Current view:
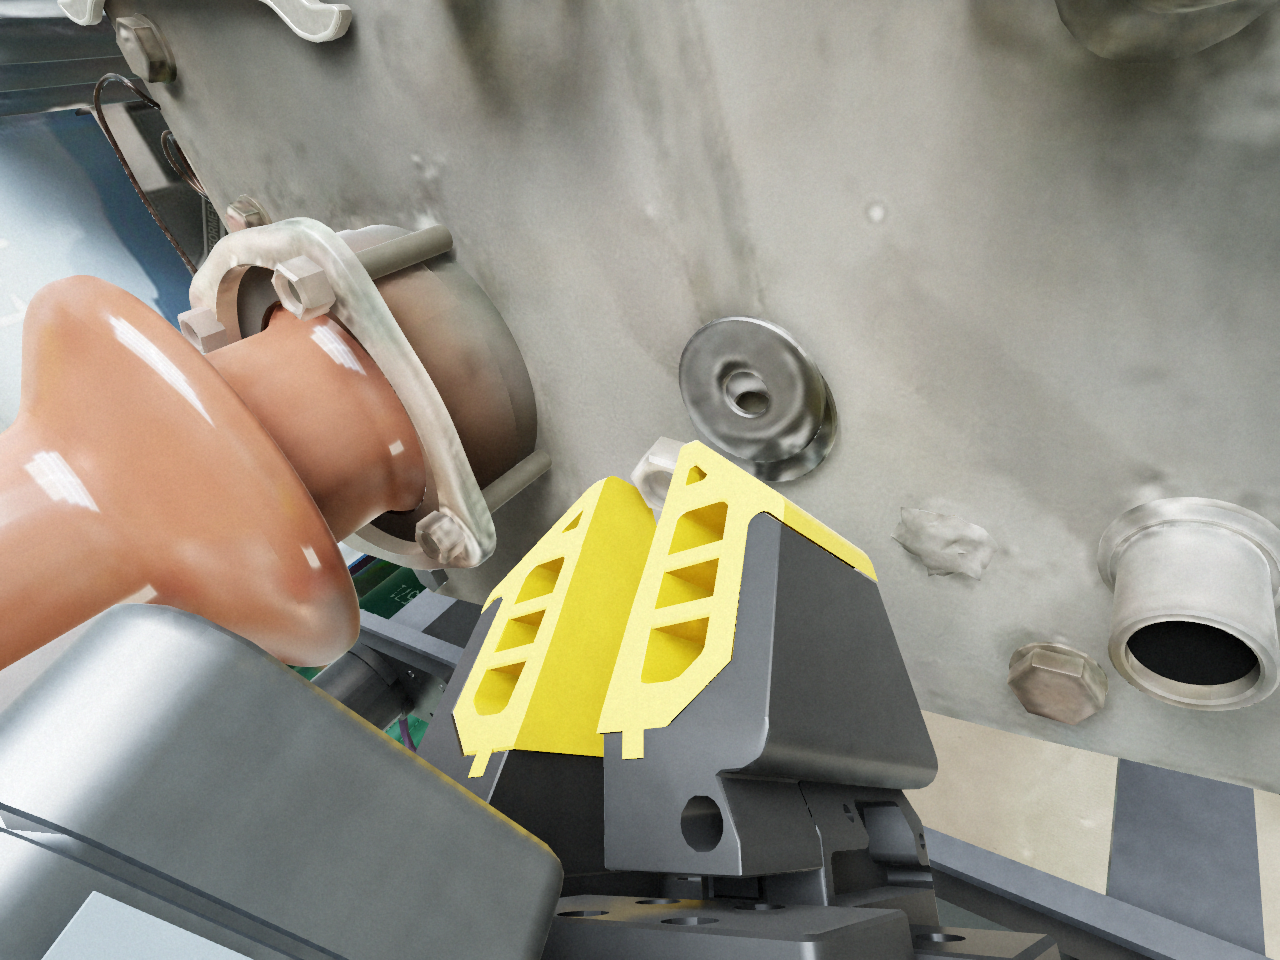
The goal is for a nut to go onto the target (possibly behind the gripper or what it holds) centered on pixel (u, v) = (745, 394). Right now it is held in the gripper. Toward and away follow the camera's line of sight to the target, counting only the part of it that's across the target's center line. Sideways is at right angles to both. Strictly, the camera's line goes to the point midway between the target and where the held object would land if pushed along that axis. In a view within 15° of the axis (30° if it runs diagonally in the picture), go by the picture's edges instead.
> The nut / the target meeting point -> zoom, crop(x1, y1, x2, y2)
crop(600, 180, 1030, 610)
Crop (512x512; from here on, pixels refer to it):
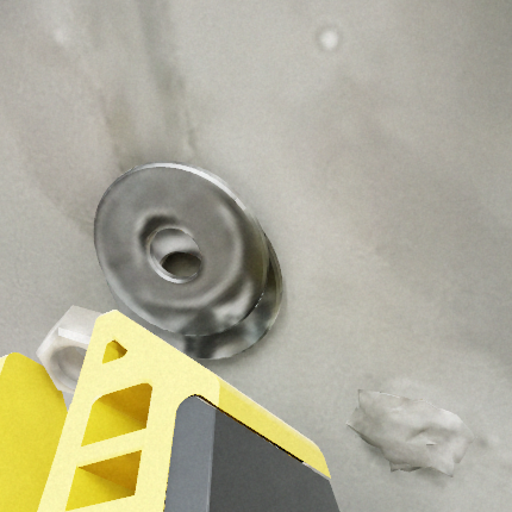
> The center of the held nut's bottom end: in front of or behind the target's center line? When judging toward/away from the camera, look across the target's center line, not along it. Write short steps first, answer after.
Leading end at (93, 343), target at (173, 255)
Gap along the axis ≈ 45.0 mm
Pushed straight on, it lands at (196, 239)
Its miss has a component of 27.7 px toward the viewer
Scale that way ≈ 3.63 px/mm
Offset = 27.7 / 3.63 = 7.6 mm
=> In front
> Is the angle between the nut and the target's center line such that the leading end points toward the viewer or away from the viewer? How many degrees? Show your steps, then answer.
If it were straight, the nut would be seen about 46° from end-on
It's seen about 45° from end-on
Its rear end leans 46 - 45 = 1° toward the viewer, so its leading end points away from the viewer
=> 1° away
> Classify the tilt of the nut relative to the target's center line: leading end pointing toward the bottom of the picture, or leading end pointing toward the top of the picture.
Up
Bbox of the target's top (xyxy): [92, 164, 266, 337]
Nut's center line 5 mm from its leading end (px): (83, 360)
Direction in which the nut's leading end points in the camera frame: [0.40, -0.63, 0.67]
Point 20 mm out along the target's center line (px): (132, 296)
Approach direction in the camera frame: [0.55, -0.52, 0.65]
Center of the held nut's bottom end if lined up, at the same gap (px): (70, 358)
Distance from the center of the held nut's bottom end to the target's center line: 7.7 mm
